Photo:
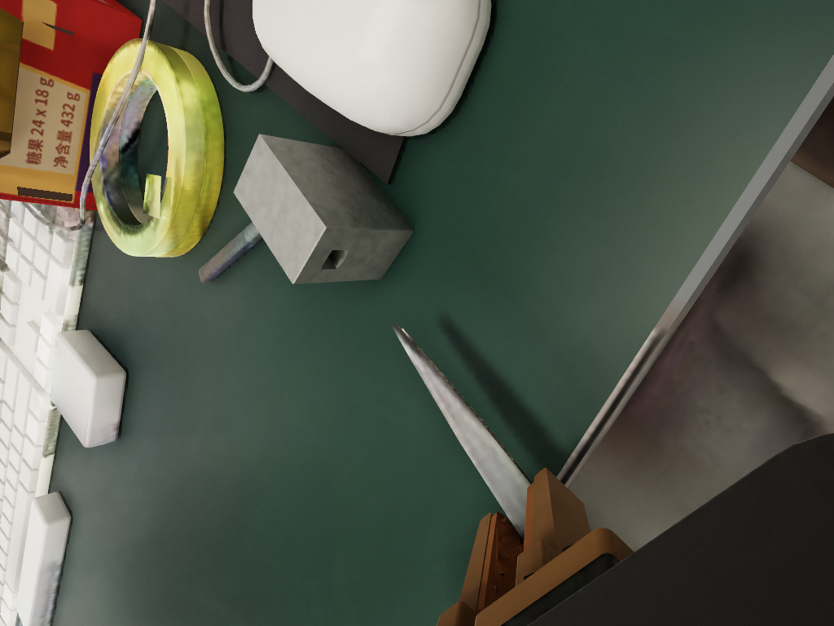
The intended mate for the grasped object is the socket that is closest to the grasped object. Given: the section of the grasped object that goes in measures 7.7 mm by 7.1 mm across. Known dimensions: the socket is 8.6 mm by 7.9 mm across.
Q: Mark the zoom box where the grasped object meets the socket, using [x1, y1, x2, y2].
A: [270, 170, 510, 410]
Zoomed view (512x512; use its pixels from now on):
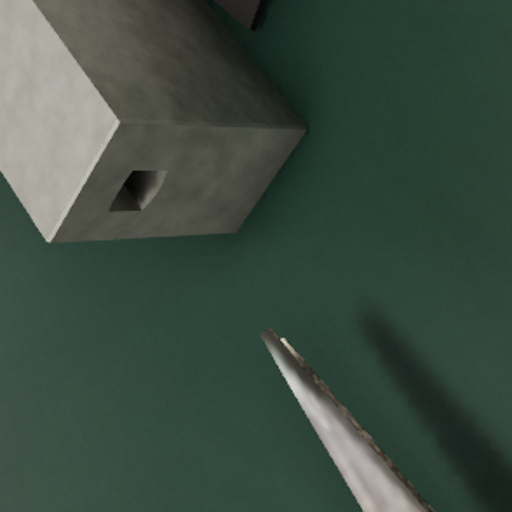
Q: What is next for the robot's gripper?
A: Roll the grasped object 28° counterclockwise, as seen from its back end. Shift the grasped object 4 mm left and 2 mm towards the camera. Then slide it straight in.
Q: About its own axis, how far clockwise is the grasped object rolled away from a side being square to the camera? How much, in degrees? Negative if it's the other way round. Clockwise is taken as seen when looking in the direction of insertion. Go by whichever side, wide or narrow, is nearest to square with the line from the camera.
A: -9
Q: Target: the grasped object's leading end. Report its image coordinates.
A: [273, 336]
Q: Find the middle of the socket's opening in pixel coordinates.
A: [139, 191]
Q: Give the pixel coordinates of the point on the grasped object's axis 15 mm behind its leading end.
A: [330, 417]
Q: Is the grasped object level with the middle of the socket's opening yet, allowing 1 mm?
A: no
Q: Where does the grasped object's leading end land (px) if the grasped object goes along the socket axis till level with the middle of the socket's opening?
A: [163, 183]
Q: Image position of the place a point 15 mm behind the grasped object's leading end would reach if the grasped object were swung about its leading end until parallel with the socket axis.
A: [331, 417]
